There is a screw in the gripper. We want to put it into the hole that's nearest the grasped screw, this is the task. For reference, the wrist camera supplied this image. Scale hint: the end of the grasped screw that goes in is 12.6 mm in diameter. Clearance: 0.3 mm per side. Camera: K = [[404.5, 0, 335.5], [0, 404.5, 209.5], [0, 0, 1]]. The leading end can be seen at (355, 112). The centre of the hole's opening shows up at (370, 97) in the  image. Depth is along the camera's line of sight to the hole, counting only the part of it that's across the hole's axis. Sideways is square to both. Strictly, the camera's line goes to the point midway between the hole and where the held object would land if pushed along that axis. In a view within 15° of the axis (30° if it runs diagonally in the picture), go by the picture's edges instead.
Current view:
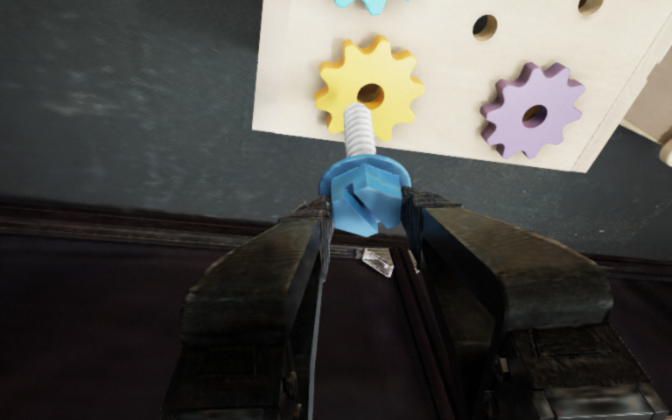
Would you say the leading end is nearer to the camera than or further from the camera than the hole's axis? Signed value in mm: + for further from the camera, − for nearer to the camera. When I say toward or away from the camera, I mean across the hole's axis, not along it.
-4
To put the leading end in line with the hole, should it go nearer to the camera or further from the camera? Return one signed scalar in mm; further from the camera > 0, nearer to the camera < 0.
+4
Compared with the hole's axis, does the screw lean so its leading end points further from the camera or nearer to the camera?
Nearer
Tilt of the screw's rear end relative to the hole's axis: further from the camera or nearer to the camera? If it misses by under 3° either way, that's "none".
Further
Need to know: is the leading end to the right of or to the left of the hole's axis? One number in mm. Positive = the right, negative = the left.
-9
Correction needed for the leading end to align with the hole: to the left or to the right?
Right
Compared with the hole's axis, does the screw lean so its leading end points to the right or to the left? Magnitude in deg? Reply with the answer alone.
Right, 9°
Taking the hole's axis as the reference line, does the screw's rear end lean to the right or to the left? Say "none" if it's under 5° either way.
Left
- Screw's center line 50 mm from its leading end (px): (363, 195)
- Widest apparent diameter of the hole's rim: 28 px
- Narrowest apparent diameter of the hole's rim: 25 px
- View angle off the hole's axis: 25°
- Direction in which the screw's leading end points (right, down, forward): [-0.03, -0.76, 0.65]
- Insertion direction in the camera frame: [-0.12, -0.61, 0.78]
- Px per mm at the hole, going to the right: 2.1
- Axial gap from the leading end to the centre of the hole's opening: 17 mm
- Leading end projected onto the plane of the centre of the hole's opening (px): (349, 97)
